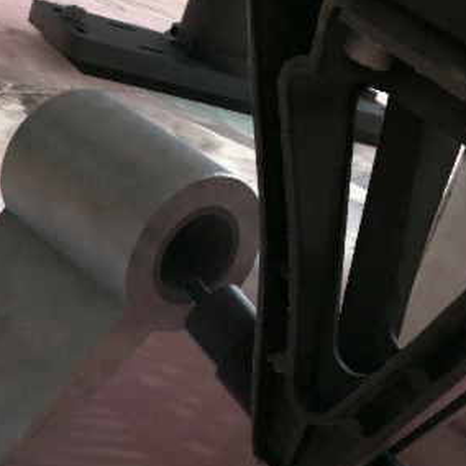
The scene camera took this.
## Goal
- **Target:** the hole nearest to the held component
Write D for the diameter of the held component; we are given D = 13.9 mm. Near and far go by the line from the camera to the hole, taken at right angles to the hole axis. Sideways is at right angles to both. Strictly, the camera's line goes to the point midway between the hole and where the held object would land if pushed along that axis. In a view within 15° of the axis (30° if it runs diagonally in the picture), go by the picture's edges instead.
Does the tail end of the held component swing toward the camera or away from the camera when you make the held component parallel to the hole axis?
toward

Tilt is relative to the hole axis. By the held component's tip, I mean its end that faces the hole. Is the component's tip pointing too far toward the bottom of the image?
No

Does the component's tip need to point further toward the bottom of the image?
Yes

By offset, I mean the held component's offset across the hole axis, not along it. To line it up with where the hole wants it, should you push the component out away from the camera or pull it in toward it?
Push out
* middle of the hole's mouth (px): [197, 256]
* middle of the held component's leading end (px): [186, 279]
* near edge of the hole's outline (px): [172, 237]
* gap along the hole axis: 2 mm
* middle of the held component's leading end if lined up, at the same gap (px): [205, 261]
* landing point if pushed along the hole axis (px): [178, 273]
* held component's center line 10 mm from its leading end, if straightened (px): [223, 307]
